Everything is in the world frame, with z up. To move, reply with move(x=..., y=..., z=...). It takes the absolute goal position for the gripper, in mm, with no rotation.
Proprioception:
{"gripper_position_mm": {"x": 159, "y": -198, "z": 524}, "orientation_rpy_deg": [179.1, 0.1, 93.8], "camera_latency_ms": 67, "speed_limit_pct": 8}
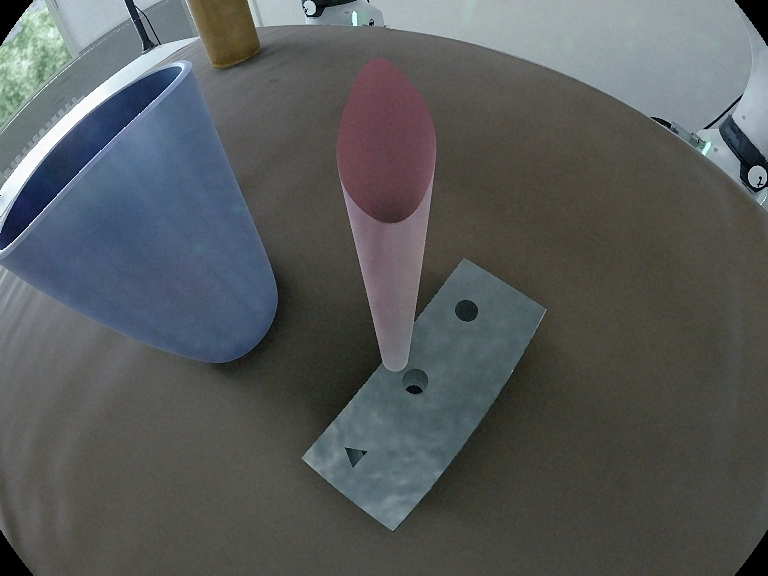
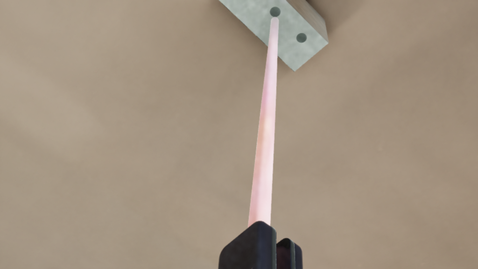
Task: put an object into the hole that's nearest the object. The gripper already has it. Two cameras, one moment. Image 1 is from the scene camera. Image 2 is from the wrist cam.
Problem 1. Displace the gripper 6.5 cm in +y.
move(x=159, y=-133, z=524)
